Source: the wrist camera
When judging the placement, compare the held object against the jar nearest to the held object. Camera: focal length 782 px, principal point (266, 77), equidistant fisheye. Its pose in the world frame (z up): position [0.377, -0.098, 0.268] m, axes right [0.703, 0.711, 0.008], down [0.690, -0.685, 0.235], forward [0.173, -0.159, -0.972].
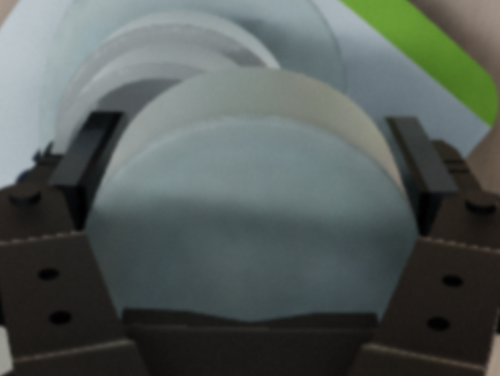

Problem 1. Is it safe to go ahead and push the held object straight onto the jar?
Not yet. Tilt the held object's rear end 5° toward the camera, pivoting on its leading end. Move the held object 17 mm left. Then slide it straight on.

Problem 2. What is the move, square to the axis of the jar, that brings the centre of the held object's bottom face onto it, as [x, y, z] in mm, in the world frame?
[-14.0, -9.2, 0.0]

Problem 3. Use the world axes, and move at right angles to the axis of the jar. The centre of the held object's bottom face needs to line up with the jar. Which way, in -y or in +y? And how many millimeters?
-y, 9 mm
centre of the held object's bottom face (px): (252, 207)
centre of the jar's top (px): (164, 178)
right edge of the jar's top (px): (282, 198)
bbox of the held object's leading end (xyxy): [105, 66, 398, 325]
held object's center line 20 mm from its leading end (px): (251, 267)
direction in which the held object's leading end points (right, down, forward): [-0.01, -0.32, 0.95]
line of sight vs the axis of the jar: 22°
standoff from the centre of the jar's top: 5 mm
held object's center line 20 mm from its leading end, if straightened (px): (251, 256)
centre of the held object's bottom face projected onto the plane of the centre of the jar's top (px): (252, 196)
